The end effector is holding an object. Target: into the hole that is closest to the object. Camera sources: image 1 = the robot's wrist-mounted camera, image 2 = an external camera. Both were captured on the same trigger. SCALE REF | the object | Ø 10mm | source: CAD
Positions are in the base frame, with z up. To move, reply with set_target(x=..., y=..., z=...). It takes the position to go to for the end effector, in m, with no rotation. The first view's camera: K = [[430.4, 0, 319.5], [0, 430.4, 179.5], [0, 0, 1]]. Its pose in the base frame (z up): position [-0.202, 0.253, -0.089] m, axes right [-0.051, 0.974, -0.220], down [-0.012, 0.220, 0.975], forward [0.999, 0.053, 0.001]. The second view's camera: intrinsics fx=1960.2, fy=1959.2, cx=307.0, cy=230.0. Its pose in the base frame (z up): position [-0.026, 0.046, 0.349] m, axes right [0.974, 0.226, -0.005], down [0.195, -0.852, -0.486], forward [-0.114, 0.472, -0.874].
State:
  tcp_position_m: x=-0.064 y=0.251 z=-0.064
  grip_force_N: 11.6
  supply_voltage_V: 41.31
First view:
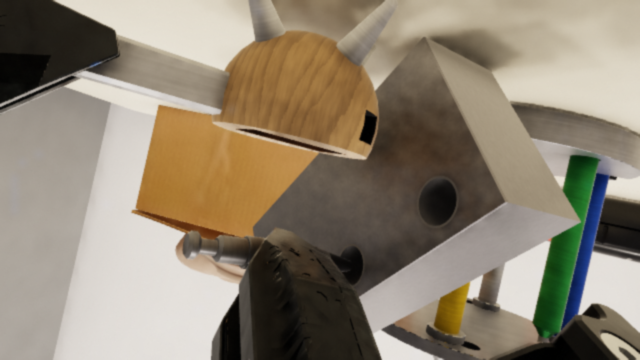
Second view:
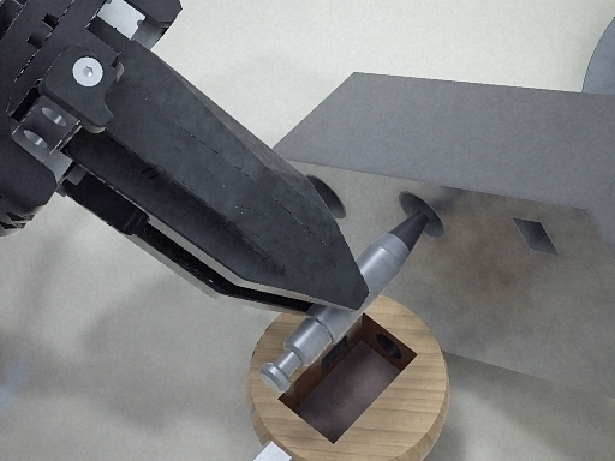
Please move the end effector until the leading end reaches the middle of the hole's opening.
set_target(x=-0.064, y=0.251, z=-0.064)
